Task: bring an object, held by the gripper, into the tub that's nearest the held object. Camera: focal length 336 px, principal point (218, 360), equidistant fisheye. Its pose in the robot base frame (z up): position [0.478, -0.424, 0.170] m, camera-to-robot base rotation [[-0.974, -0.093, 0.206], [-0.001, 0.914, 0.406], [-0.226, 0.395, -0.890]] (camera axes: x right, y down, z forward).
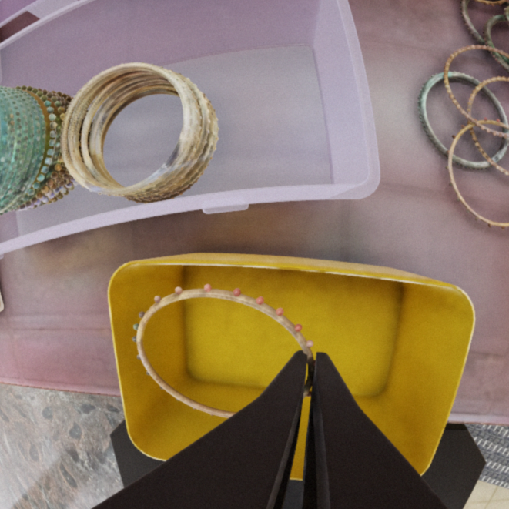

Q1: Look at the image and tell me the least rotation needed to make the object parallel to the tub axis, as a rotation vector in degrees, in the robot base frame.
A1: [24, -3, 0]
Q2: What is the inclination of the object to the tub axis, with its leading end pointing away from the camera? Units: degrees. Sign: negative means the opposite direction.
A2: -24
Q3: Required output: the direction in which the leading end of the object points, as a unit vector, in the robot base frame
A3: [-0.04, -0.40, -0.91]
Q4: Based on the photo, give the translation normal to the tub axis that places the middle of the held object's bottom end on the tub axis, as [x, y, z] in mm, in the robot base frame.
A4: [-19.1, 12.5, 0.0]
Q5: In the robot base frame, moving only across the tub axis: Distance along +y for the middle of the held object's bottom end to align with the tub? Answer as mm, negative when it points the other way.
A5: +12.5
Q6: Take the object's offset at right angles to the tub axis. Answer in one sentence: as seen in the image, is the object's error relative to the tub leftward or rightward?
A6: Its error is leftward.
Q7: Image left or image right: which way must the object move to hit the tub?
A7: Image right
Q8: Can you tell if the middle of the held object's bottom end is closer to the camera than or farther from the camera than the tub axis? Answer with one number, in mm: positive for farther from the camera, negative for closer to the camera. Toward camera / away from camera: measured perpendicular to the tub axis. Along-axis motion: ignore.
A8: -8.4
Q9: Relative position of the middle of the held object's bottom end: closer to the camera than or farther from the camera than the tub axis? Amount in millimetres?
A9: Closer, 8.4 mm
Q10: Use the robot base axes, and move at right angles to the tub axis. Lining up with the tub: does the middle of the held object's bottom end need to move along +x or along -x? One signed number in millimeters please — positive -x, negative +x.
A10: +19.1
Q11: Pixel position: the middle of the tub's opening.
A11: (284, 387)
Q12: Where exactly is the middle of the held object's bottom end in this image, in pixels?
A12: (223, 362)
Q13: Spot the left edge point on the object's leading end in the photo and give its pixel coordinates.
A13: (135, 339)
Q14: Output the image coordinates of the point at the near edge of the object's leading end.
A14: (237, 286)
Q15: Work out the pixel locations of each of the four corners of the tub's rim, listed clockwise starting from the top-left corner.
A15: (109, 264), (478, 292), (417, 484), (132, 451)
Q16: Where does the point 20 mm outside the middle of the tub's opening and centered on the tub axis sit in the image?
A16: (280, 420)
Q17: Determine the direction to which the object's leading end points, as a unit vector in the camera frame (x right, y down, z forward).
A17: [0.25, -0.72, 0.64]
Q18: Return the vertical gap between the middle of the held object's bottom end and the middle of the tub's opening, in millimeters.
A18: 11.3 mm
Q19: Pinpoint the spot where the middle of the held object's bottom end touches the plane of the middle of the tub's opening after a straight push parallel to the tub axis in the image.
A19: (230, 348)
